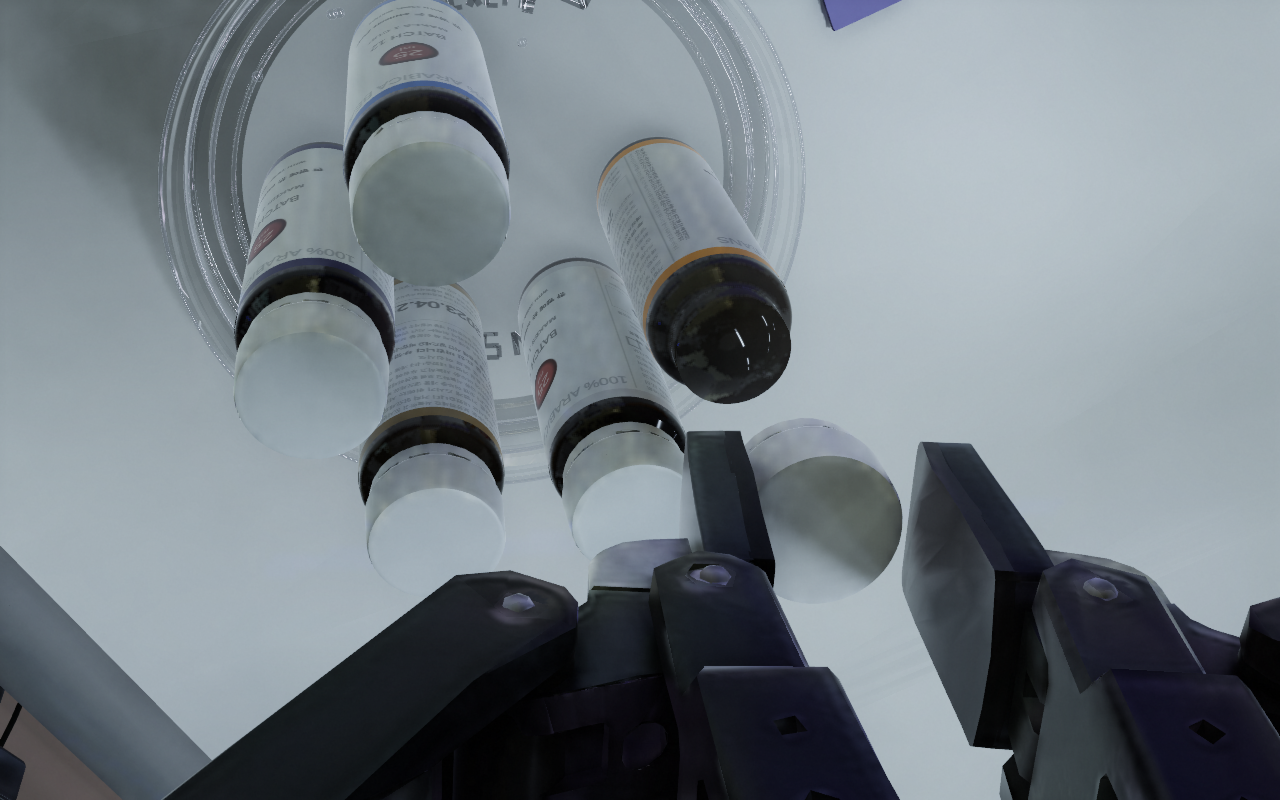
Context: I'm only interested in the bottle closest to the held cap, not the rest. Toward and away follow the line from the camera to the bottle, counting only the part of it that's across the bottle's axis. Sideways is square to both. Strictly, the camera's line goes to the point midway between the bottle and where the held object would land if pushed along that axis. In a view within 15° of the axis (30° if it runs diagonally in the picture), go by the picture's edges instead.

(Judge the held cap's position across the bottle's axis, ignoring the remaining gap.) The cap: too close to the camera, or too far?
Too far
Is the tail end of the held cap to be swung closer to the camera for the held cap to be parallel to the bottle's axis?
no
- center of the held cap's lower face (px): (798, 487)
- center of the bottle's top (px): (734, 353)
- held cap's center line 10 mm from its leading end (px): (816, 520)
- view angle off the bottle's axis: 32 degrees
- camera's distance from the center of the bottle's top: 20.5 cm
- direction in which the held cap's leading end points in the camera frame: [-0.11, -0.35, 0.93]
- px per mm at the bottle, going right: 6.5
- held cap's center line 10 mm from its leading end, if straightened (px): (819, 530)
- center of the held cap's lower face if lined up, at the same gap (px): (790, 466)
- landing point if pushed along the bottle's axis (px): (741, 373)
